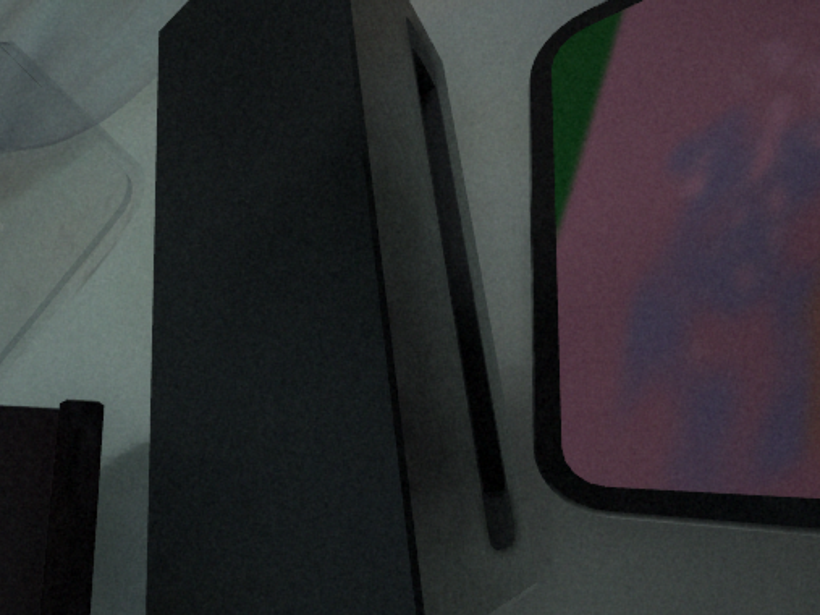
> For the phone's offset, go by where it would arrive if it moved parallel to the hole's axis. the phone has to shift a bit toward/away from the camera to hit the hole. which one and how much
toward, 3 mm
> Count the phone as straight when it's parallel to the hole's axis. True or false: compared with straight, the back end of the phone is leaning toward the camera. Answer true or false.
true
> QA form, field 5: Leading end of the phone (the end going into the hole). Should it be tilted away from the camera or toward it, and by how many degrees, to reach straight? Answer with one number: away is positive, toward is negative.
-5°
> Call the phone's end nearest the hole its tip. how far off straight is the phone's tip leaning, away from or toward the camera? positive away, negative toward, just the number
+5°
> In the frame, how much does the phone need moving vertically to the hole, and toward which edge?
6 mm, toward the top edge
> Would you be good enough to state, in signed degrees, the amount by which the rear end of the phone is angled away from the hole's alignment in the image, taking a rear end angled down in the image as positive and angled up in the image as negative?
+8°
